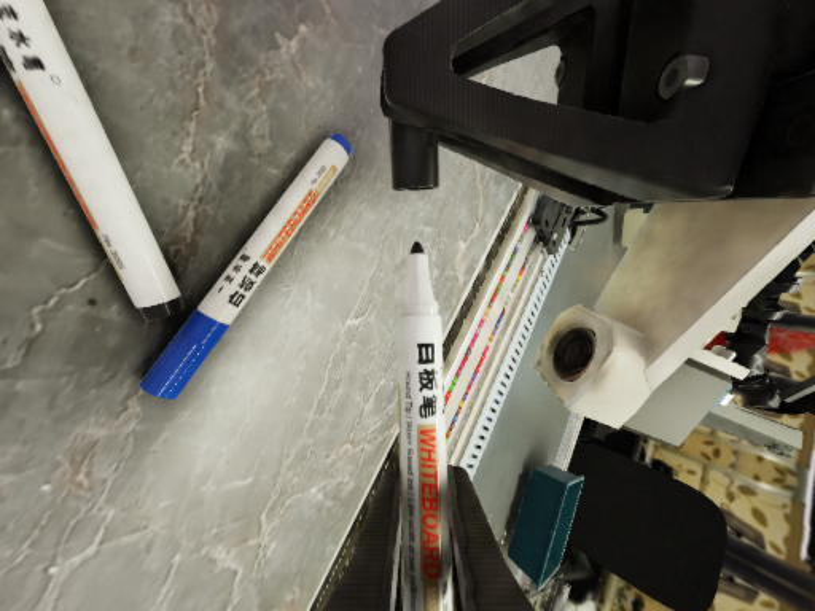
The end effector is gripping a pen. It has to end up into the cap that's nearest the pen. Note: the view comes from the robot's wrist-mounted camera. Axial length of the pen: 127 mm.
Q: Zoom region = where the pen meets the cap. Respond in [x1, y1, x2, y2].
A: [320, 170, 490, 340]
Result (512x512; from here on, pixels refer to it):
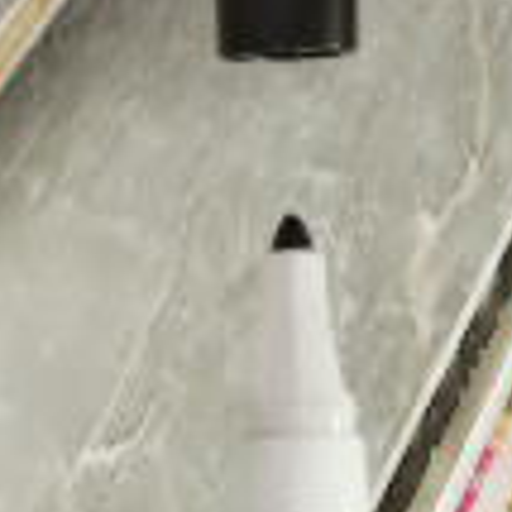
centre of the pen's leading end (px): [291, 212]
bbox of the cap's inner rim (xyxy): [226, 50, 348, 61]
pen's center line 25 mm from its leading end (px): [297, 452]
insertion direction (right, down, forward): [-0.04, -0.95, -0.31]
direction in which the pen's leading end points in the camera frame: [-0.02, -1.00, 0.08]
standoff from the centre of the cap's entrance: 15.3 mm
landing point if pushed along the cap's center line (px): [285, 55]
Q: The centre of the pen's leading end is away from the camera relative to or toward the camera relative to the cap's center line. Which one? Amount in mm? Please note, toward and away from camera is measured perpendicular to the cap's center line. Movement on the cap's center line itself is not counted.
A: Hard to tell from this view: somewhere between 9.0 mm toward and 20.0 mm away. A closer look or another angle would help.
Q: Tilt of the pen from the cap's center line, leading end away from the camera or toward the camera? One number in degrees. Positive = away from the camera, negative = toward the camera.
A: 23
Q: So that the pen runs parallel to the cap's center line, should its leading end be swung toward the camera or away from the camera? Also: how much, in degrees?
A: toward, 23°
